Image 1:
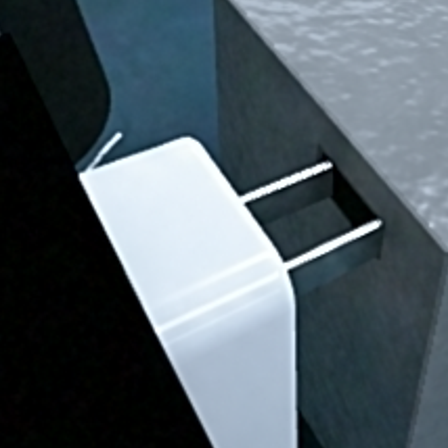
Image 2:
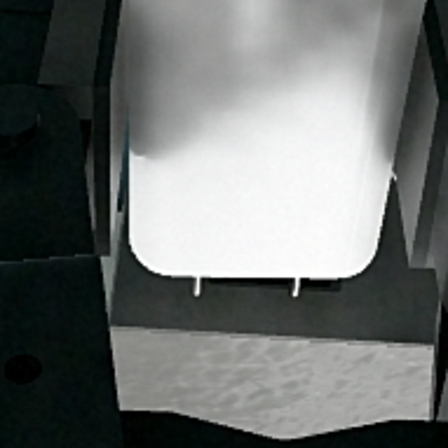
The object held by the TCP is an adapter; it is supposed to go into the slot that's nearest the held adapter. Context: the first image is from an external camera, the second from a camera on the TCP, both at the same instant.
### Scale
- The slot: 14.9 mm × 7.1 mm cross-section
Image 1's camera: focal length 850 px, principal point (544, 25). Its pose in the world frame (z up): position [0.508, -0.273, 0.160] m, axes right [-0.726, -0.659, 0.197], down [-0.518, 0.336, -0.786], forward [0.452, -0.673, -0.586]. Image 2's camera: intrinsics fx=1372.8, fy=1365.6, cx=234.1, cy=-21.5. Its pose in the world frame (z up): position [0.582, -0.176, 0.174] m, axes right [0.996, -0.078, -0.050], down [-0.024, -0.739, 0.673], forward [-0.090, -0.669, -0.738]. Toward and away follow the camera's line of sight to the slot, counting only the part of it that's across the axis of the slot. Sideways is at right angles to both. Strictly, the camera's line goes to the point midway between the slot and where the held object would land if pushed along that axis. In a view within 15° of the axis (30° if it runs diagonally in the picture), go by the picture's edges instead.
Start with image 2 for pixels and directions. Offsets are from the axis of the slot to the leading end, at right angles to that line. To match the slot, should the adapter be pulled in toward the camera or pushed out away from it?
Pushed out

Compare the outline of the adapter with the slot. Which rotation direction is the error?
Counterclockwise

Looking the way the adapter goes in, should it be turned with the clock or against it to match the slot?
With it

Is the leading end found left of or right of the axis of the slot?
left

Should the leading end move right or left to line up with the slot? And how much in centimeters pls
right, 0.4 cm

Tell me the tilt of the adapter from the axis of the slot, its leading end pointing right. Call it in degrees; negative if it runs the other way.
-1

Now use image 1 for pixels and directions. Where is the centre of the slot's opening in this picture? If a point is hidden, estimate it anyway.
(348, 200)

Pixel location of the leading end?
(355, 206)

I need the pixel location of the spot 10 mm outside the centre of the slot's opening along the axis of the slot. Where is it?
(282, 231)

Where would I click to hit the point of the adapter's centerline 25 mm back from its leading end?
(167, 290)

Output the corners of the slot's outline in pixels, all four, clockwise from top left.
(322, 150), (379, 219), (374, 252), (320, 183)

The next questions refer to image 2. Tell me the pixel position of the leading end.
(244, 277)

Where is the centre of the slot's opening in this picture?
(275, 262)

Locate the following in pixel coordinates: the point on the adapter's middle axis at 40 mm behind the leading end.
(264, 66)

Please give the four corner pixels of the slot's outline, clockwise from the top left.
(221, 237), (331, 244), (331, 287), (218, 281)

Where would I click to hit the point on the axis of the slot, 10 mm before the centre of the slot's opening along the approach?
(279, 216)

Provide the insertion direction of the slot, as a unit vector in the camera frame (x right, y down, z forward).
[-0.03, 0.74, 0.67]

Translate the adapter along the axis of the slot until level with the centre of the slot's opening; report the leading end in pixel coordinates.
(244, 284)

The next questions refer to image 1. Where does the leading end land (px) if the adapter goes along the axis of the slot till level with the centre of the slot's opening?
(365, 201)
